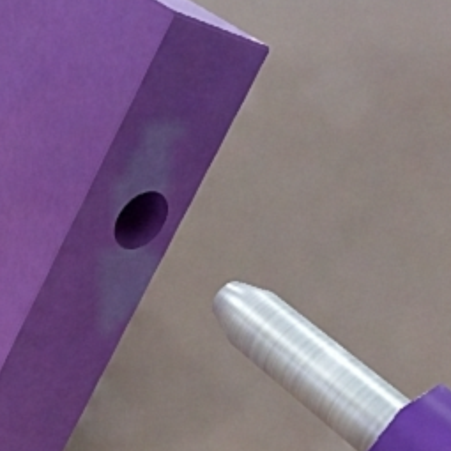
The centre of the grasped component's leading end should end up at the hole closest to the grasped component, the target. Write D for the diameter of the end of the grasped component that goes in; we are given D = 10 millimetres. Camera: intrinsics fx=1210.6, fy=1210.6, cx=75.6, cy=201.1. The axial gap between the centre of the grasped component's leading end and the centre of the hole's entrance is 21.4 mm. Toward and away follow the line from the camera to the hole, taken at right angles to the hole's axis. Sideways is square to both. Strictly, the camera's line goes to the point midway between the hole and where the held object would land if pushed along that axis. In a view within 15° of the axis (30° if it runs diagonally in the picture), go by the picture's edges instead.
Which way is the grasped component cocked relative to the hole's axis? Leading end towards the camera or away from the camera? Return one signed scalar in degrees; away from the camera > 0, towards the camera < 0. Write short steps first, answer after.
If it were straight, the grasped component would be seen about 55° from end-on
It's seen about 59° from end-on
Its rear end leans 59 - 55 = 4° away from the camera, so its leading end points towards the camera
Answer: -4
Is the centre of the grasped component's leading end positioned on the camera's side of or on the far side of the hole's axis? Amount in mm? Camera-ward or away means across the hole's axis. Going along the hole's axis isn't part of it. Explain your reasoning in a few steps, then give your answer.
Leading end at (225, 297), hole at (141, 220)
Gap along the axis ≈ 21.4 mm
Pushed straight in, it lands at (143, 229)
Its miss has a component of 7.3 px away from the camera
Scale that way ≈ 3.89 px/mm
Offset = 7.3 / 3.89 = 1.9 mm
Answer: 1.9 mm to the far side
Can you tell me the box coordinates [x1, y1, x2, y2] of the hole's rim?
[114, 191, 168, 249]
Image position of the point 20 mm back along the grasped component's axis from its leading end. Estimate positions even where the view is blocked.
(319, 373)
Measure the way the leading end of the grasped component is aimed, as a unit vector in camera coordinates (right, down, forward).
[-0.60, -0.50, 0.63]
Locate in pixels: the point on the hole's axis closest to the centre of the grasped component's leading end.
(223, 288)
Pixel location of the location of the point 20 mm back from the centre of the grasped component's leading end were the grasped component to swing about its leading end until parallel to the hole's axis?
(314, 370)
